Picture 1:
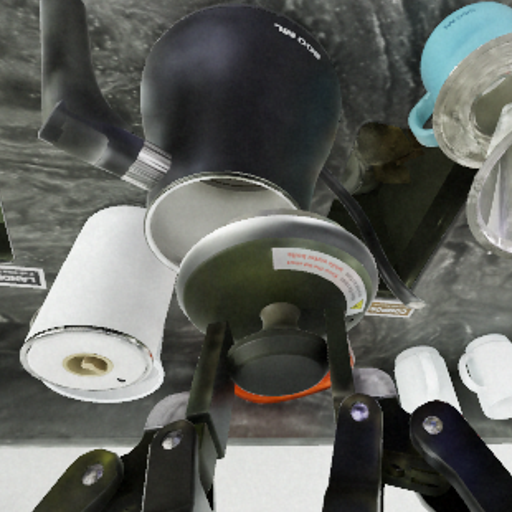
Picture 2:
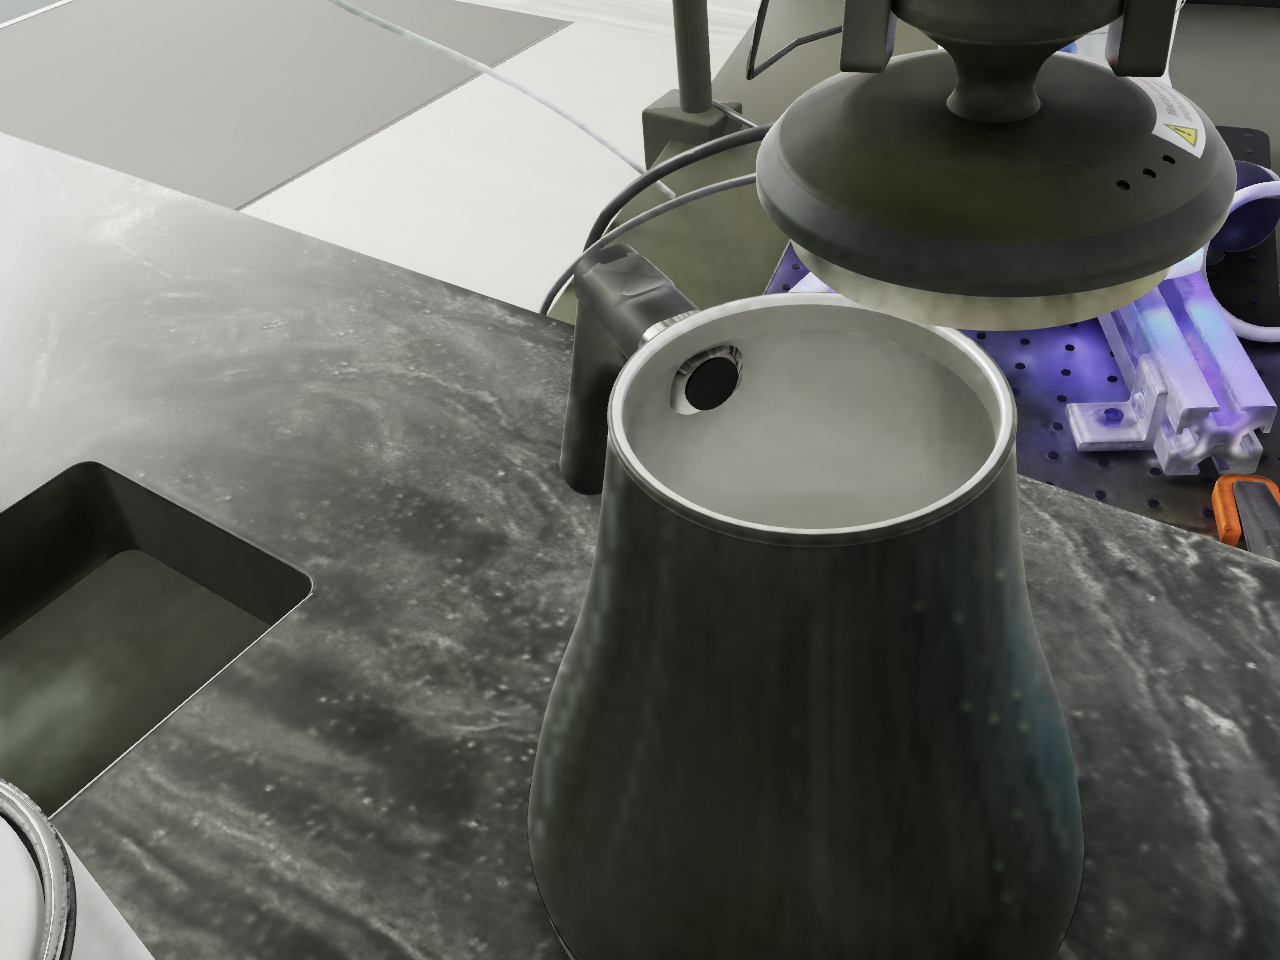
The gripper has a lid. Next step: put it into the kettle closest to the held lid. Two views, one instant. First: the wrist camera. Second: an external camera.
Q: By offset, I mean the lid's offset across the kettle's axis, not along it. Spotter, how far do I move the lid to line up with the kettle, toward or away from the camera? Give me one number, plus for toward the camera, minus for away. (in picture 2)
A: +10 mm

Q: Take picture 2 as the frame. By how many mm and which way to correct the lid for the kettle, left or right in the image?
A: 29 mm left

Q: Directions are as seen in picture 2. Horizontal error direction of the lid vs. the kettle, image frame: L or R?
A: R
